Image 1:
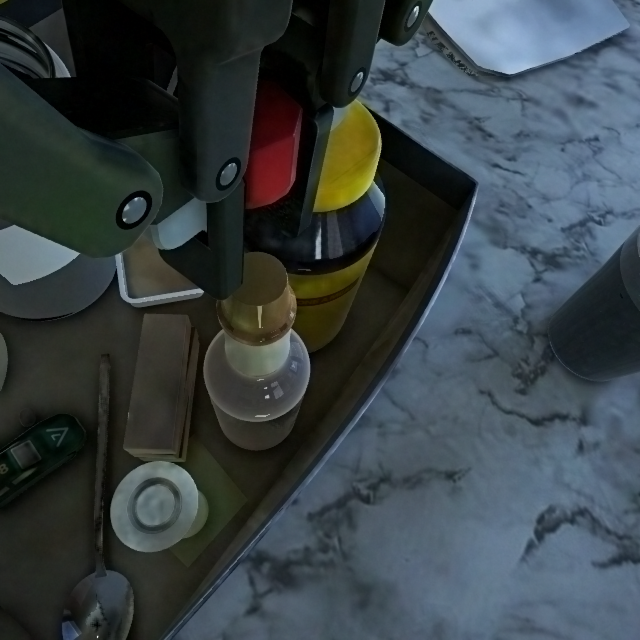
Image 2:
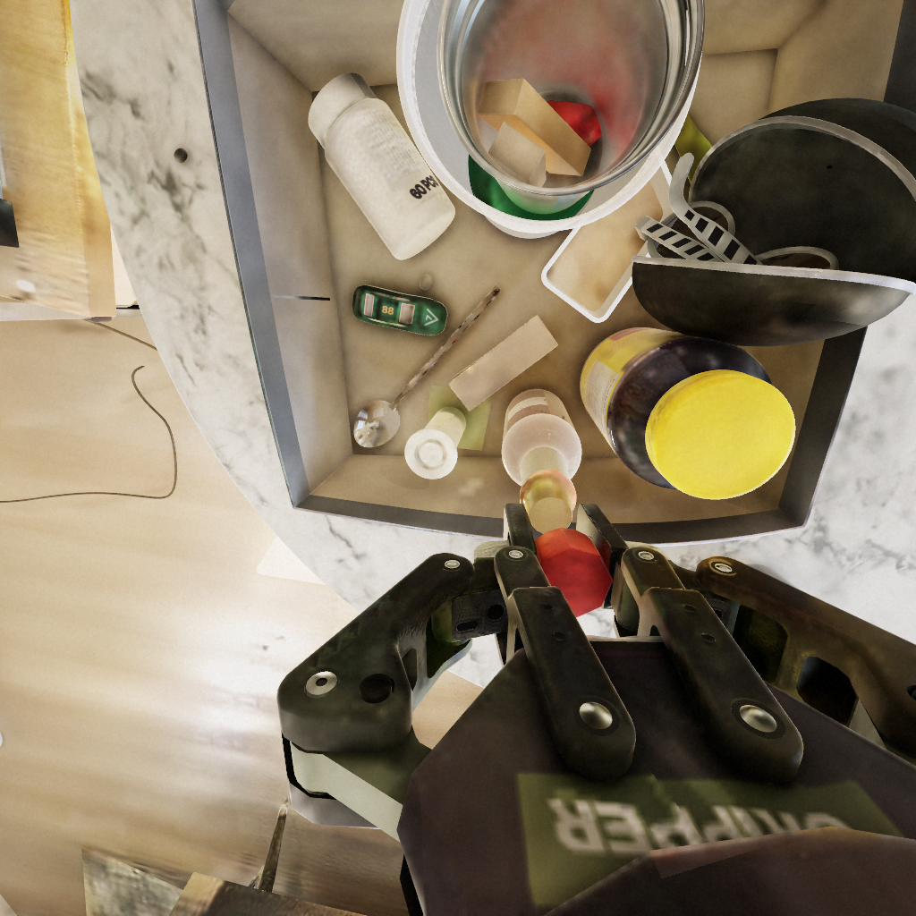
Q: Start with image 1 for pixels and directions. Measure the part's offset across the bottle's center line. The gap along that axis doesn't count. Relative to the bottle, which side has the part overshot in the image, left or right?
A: Left
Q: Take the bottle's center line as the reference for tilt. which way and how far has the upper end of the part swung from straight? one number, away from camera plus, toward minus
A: +8.1°
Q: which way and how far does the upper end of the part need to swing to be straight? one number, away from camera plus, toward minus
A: -8.1°
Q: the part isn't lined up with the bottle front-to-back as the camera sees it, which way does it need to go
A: forward, toward the camera
